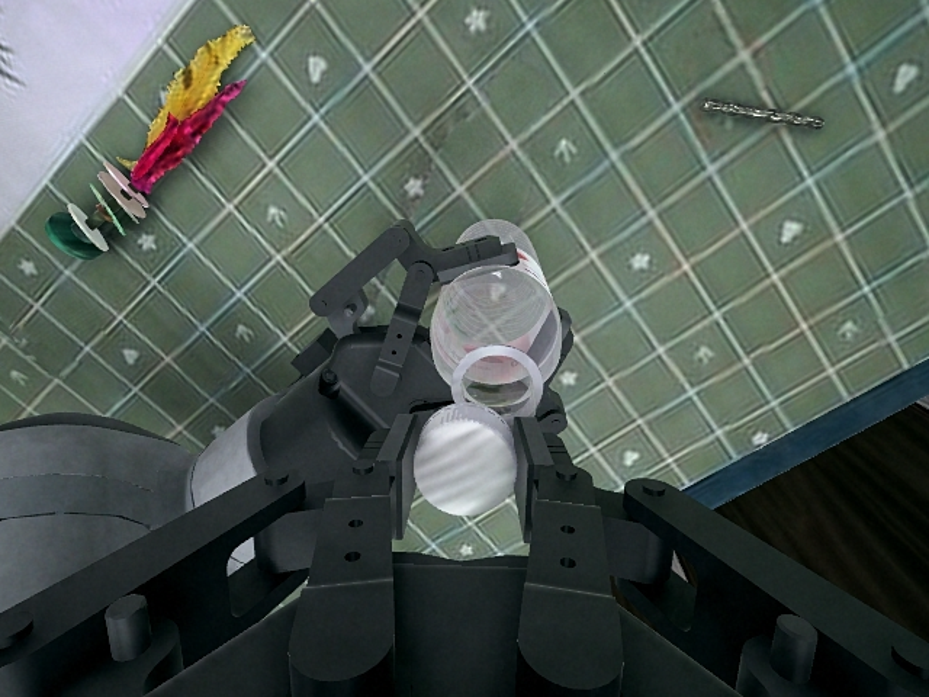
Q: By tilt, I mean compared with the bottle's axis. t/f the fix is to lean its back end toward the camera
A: false
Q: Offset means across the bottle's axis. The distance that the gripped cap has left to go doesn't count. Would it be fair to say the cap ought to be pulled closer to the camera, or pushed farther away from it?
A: pulled
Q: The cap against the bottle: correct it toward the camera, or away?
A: toward the camera
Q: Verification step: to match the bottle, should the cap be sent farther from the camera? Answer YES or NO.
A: NO
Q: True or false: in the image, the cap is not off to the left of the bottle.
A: False
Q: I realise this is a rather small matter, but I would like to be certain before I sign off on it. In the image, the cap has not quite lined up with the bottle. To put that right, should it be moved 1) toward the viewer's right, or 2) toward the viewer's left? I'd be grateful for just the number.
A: 1
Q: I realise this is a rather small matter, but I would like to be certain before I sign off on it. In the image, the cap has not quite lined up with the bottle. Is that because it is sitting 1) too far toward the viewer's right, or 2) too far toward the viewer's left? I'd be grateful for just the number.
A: 2
